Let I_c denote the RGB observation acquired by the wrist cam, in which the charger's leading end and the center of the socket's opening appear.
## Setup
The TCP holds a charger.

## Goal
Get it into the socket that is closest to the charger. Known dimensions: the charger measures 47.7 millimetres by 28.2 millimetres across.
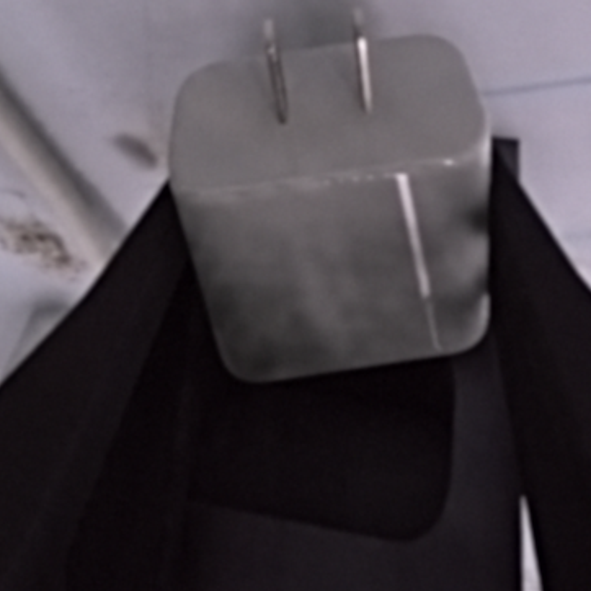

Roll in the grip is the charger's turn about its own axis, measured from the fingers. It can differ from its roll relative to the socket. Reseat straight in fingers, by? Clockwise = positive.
+6.0°

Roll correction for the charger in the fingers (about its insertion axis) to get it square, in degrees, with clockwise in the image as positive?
6.0°

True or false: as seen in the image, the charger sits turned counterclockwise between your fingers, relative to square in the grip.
True

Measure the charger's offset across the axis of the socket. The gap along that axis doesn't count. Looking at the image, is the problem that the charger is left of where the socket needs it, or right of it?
It's right of it.

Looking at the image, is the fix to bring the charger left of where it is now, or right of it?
The fix is to bring it left.

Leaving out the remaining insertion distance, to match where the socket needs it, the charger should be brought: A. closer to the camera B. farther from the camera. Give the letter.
A

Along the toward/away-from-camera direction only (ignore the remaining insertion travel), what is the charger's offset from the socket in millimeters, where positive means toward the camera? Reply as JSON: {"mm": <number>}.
{"mm": -14.9}

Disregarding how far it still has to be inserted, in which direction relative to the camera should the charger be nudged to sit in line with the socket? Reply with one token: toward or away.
toward

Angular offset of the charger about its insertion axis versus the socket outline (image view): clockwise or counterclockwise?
counterclockwise

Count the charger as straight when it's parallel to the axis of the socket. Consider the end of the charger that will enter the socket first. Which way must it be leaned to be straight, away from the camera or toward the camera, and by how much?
Away from the camera, 4.1°

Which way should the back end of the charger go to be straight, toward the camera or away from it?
Toward the camera, by 4.1°.
